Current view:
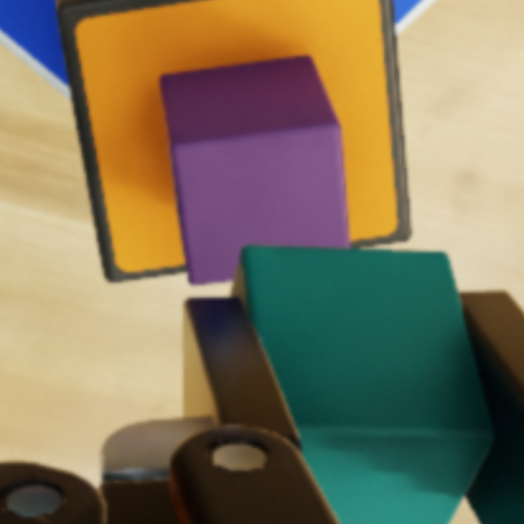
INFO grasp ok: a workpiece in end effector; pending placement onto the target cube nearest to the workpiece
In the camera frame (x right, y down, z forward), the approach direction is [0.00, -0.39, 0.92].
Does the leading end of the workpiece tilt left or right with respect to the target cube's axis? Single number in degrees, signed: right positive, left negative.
+5.9

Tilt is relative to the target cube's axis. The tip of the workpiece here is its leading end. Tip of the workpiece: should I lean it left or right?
Left.

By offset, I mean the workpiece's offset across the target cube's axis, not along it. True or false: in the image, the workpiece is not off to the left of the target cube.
True

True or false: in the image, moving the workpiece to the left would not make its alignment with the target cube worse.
True

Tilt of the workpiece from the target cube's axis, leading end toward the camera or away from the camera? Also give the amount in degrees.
19.2° toward

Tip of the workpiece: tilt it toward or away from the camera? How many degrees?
Away, 19.2°

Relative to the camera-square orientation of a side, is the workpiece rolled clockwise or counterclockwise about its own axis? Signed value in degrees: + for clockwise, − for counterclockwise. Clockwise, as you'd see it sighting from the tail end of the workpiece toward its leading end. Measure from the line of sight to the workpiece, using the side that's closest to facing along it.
+17.1

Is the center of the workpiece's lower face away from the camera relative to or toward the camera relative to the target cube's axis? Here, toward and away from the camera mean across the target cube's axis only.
Toward

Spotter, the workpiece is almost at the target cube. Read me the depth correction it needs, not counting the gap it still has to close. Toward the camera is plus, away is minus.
-4.8 mm

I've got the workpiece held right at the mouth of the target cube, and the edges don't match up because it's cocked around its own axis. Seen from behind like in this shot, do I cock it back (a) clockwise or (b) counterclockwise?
b

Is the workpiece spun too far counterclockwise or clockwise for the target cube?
Clockwise

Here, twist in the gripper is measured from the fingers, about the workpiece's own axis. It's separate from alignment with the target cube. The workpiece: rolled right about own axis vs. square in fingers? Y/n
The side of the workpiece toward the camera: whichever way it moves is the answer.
Yes
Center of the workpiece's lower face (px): [325, 306]
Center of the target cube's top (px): [263, 208]
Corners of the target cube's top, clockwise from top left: [169, 145], [342, 122], [353, 269], [188, 290]
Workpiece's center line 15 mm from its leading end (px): [344, 412]
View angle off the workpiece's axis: 55.7°
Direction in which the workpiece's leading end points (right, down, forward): [0.00, -0.68, 0.73]
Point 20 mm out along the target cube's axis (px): [284, 284]
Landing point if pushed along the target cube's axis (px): [283, 174]
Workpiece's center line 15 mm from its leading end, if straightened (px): [348, 381]
